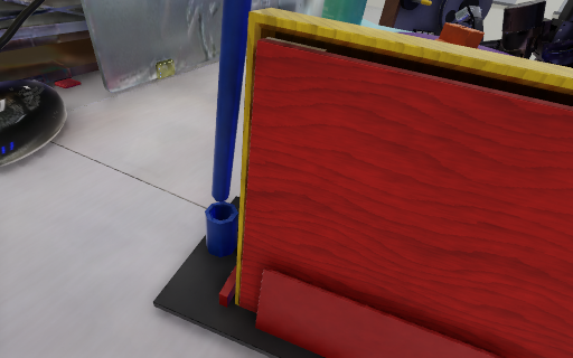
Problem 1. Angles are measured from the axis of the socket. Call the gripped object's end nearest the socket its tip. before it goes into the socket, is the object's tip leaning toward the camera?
no

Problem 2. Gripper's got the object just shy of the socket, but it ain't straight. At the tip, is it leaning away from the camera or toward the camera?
Away

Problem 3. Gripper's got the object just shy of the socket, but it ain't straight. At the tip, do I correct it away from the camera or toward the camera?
Toward

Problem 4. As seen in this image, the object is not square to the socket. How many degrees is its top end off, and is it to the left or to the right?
4 degrees, to the right

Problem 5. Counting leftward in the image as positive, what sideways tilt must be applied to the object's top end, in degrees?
4°

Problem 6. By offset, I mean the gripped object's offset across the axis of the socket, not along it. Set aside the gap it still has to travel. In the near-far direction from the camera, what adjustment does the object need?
Move it farther from the camera.

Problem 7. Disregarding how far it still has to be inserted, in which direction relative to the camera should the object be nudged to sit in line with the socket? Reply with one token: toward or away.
away

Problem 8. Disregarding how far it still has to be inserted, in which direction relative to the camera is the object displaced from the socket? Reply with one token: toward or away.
toward
